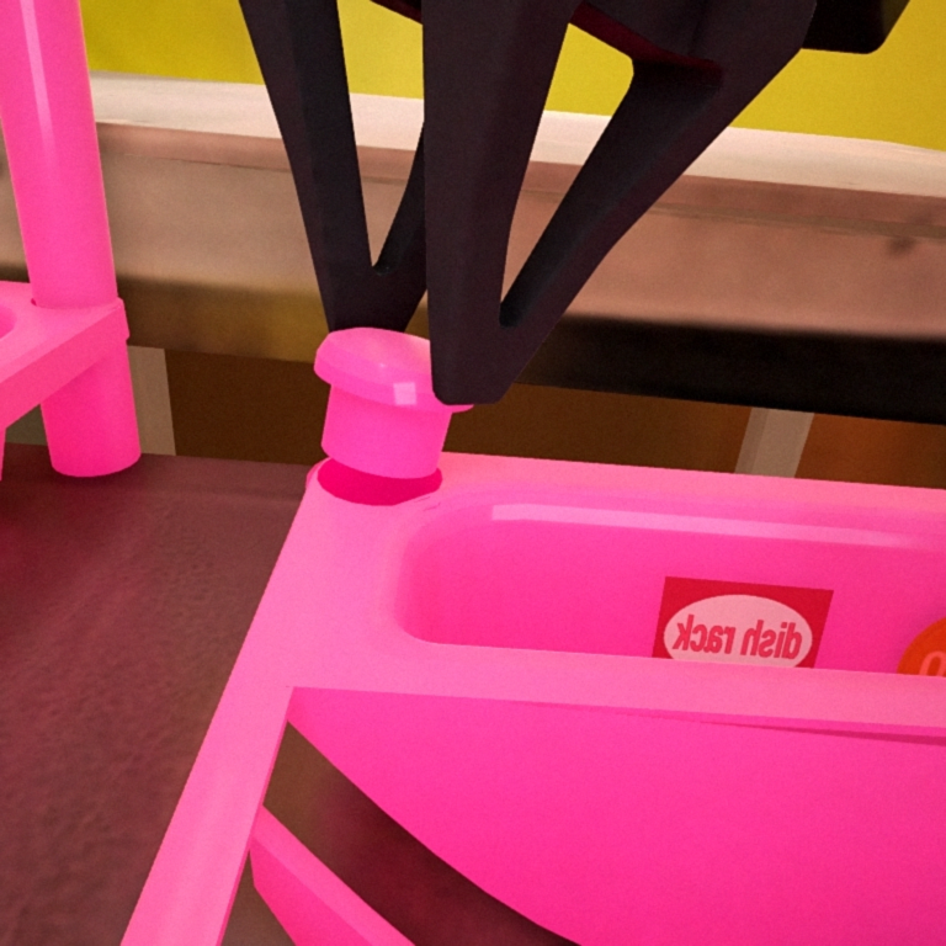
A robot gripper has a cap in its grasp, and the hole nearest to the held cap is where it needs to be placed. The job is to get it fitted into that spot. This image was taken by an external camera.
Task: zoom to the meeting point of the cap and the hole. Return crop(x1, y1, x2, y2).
crop(250, 300, 480, 530)
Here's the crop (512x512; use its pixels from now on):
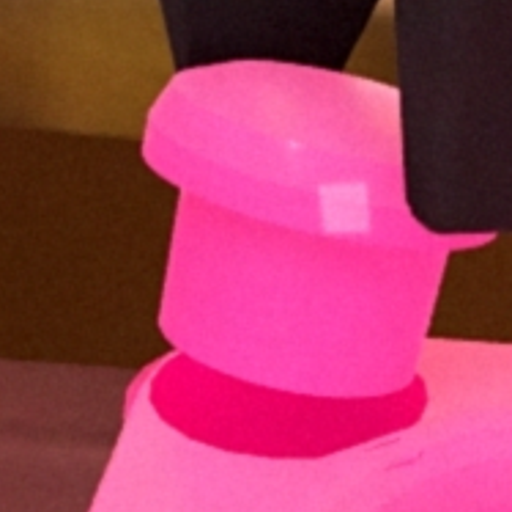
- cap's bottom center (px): (289, 344)
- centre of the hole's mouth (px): (290, 392)
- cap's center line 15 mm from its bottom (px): (326, 174)
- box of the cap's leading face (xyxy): [159, 296, 415, 397]
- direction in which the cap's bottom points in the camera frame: [-0.24, 0.91, 0.33]
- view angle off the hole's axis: 62°
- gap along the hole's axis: 4.6 mm
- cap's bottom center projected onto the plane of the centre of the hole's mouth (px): (287, 391)
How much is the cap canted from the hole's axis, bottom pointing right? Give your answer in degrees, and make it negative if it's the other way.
-10
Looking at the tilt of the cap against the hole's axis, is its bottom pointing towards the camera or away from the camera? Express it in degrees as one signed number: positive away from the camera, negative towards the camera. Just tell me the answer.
-7
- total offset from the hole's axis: 0.2 mm
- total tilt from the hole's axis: 12°
